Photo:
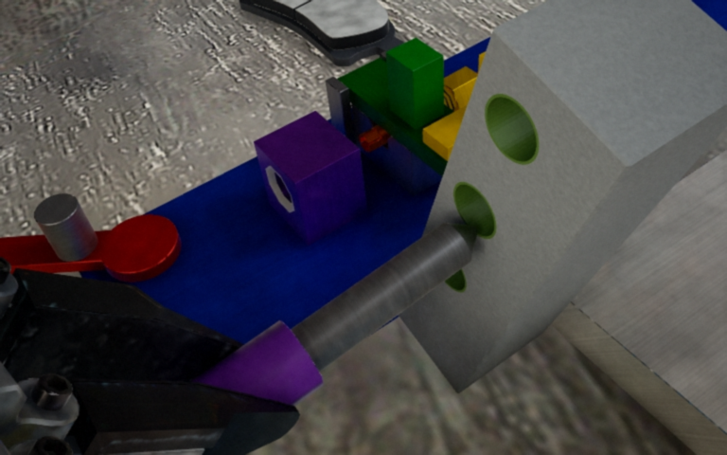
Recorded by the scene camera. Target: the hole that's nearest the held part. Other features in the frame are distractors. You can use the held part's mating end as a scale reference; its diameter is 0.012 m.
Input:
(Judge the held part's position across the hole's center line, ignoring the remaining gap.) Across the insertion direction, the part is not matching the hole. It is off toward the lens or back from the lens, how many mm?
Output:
Back from the lens, 4.1 mm.
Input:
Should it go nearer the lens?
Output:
Yes
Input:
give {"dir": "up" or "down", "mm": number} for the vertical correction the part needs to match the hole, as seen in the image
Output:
{"dir": "up", "mm": 4.0}
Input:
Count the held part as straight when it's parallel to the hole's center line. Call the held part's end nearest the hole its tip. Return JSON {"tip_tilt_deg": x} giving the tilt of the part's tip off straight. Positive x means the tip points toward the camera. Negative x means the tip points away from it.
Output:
{"tip_tilt_deg": 5}
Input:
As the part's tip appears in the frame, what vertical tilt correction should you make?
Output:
Tip tilted down
